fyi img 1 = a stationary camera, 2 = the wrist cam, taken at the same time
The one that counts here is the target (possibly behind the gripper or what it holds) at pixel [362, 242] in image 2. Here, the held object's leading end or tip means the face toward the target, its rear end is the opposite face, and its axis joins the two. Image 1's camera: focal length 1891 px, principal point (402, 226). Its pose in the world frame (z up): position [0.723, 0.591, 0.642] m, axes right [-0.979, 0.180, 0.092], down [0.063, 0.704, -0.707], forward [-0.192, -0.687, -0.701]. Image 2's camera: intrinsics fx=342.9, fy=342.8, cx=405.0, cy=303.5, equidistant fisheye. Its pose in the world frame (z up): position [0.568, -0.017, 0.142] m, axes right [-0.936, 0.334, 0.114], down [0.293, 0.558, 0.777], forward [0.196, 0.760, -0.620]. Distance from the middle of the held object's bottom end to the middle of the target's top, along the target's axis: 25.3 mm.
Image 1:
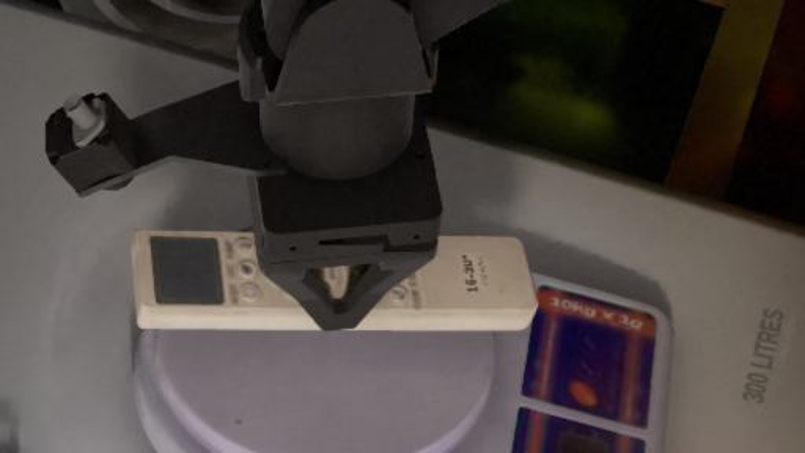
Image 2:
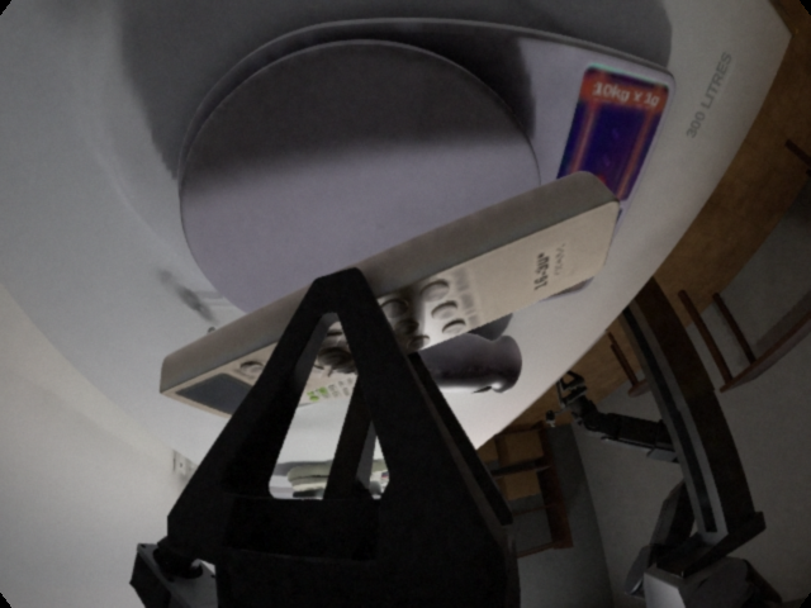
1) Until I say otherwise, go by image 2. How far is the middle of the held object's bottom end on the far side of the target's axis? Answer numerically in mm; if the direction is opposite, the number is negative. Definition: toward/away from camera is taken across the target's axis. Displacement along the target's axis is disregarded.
1.6

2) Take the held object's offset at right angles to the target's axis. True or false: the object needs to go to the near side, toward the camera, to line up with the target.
True

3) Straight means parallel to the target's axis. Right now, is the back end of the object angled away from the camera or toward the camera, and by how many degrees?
Away from the camera, 3 degrees

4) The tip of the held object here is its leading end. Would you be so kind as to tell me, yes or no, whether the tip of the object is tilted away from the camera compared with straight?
No

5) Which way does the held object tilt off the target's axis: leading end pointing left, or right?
left

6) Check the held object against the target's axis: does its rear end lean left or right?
right

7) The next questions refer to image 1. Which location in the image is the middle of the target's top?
(327, 333)

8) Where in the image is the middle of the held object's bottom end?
(331, 296)

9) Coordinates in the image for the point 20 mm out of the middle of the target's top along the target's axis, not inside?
(330, 301)

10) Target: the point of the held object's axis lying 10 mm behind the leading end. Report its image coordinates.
(336, 281)

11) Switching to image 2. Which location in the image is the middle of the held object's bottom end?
(366, 294)

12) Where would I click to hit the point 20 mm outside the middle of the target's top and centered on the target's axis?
(364, 280)

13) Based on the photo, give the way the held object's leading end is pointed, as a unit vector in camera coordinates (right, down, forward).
[-0.26, -0.80, 0.55]

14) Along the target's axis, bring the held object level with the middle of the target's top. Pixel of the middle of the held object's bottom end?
(363, 245)

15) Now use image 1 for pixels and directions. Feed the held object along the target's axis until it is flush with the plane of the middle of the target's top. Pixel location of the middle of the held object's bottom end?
(327, 336)

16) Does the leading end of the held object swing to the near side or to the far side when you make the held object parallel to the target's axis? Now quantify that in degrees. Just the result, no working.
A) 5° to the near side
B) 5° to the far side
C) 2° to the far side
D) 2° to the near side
A
